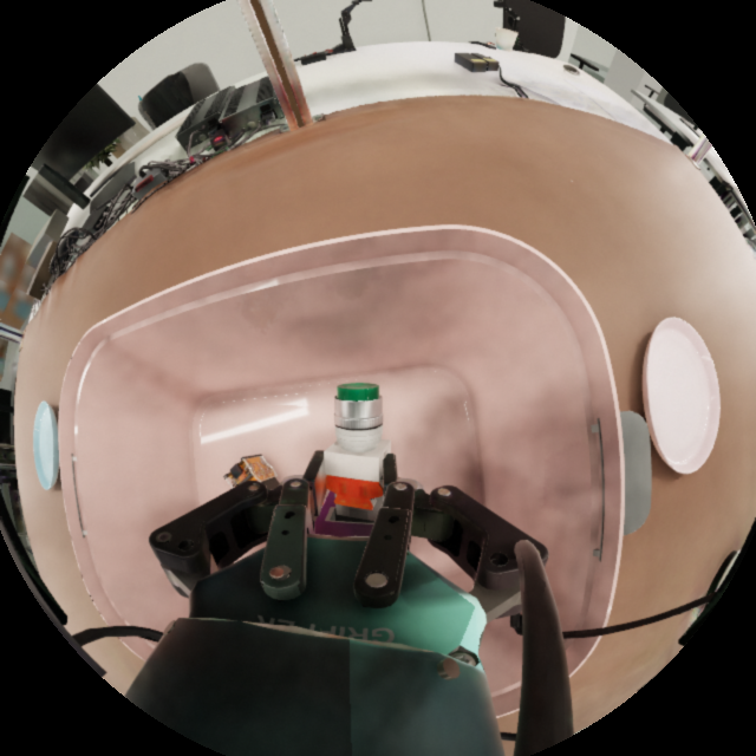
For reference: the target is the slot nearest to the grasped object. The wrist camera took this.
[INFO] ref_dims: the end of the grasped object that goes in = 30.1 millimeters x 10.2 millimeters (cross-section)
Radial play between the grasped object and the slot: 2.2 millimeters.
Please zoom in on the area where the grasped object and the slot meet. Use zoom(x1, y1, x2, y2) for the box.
zoom(250, 360, 440, 550)
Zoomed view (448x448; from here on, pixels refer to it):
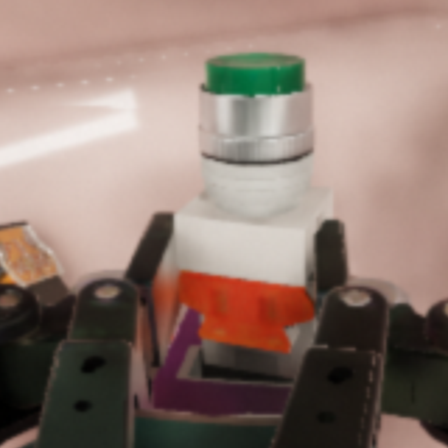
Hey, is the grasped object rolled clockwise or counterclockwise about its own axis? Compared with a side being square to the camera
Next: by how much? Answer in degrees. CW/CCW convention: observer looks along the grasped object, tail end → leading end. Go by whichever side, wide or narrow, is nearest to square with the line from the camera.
19° clockwise
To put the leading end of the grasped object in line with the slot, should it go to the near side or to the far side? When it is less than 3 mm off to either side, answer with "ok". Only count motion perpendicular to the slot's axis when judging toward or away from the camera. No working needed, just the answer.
ok
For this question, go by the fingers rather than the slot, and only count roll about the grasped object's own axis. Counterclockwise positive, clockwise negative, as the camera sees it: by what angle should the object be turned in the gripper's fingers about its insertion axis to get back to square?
15°
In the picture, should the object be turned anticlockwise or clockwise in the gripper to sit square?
anticlockwise
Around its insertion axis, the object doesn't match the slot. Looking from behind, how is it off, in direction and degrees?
Clockwise by 11°
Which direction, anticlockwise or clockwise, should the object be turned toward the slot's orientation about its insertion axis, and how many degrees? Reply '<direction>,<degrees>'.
anticlockwise,11
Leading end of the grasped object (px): (263, 362)
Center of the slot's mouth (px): (257, 366)
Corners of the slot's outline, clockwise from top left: (199, 348), (323, 354), (320, 384), (187, 376)
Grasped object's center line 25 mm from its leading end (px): (260, 283)
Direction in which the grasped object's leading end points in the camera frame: [0.00, 0.99, 0.13]
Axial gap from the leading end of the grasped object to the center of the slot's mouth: 1.1 mm
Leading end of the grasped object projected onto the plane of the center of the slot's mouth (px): (263, 366)
